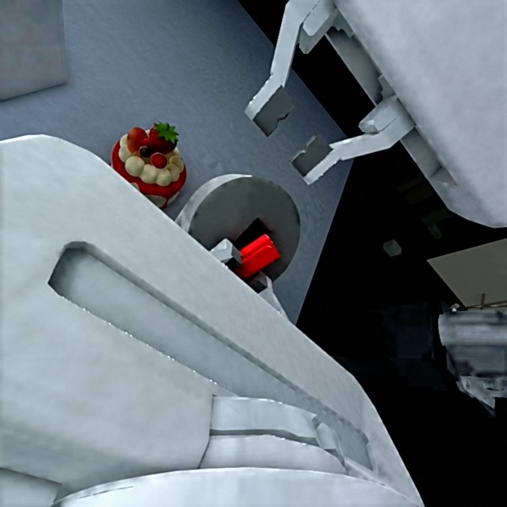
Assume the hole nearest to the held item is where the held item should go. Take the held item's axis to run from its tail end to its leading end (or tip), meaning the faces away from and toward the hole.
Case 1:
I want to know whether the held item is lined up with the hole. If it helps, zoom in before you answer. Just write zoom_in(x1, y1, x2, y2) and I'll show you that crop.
zoom_in(200, 170, 330, 300)
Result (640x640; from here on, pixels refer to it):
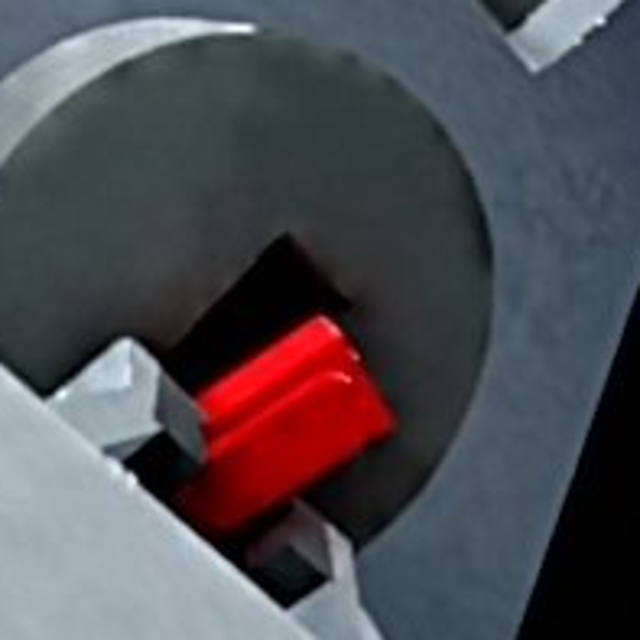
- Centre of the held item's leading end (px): (257, 418)
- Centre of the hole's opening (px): (246, 347)
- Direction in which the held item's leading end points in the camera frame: [-0.23, -0.34, 0.91]
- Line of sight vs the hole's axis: 29°
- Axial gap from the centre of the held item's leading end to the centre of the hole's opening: 6 mm
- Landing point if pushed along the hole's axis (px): (242, 405)

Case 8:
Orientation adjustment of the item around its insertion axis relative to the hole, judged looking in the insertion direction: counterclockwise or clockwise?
counterclockwise

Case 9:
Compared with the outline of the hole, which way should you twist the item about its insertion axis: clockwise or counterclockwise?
Twist it counterclockwise.

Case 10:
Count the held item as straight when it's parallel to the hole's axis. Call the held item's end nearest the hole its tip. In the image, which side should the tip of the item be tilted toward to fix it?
Left

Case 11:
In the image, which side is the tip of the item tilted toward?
Right

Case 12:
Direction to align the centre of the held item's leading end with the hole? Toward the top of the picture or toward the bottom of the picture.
Up

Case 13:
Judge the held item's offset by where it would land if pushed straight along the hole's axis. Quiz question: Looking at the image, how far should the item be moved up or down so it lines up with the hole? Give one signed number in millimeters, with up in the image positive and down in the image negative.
+9 mm

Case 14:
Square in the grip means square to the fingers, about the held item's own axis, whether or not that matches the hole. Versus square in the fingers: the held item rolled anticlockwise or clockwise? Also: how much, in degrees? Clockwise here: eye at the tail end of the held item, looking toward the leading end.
12° clockwise
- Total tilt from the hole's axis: 11°
